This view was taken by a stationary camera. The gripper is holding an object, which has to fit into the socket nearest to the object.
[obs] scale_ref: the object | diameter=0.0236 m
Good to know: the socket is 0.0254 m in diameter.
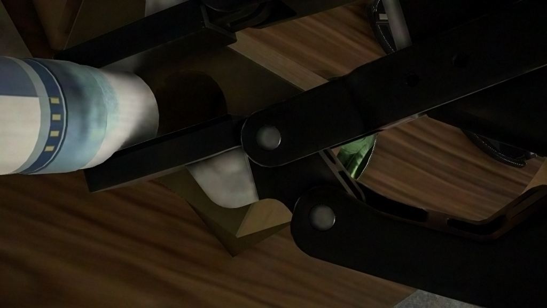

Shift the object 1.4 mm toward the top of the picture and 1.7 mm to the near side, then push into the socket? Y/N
Yes. It's already straight, so go ahead.
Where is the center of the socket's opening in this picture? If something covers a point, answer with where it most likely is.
[187, 114]
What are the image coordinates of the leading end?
[123, 117]
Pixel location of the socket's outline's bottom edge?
[186, 160]
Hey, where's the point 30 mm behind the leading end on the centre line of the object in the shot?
[25, 116]
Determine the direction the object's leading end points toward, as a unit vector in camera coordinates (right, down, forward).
[0.43, -0.04, 0.90]
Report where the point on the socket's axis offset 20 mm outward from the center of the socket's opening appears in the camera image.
[142, 113]
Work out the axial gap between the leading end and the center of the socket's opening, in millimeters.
25.2 mm
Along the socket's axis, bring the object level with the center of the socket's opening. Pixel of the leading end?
[182, 119]
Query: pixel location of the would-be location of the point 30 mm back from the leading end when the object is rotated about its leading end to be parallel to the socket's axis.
[24, 114]
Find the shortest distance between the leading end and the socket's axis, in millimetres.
2.2 mm
